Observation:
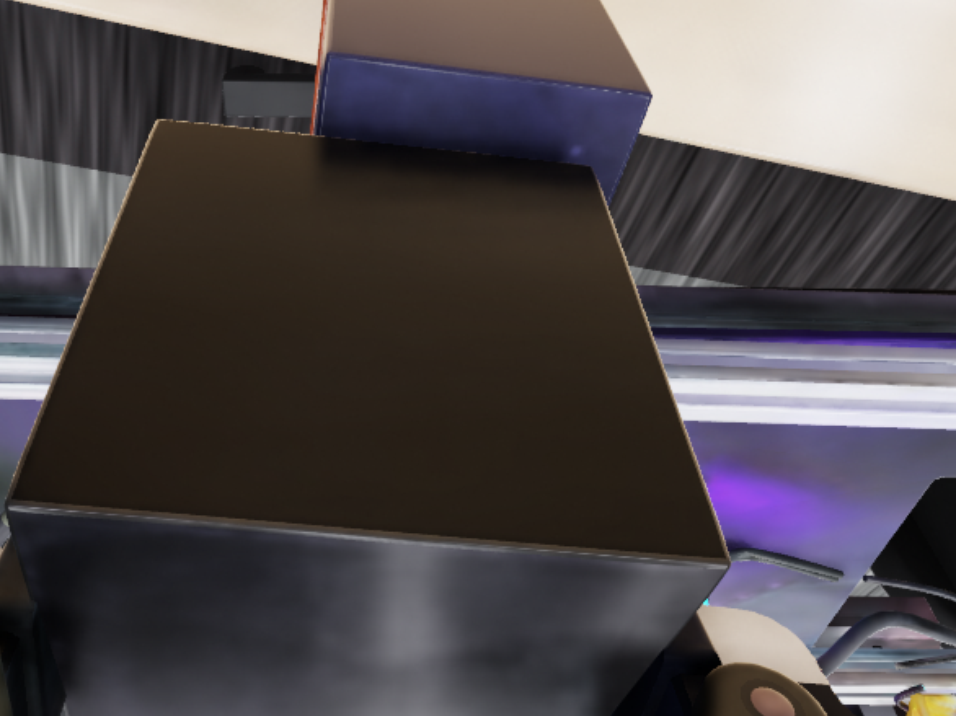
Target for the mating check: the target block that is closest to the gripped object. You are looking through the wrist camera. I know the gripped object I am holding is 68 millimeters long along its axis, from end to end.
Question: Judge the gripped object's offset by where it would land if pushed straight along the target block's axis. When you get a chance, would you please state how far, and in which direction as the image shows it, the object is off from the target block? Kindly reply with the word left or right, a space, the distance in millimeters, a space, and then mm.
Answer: left 18 mm

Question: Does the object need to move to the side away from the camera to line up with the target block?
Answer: No
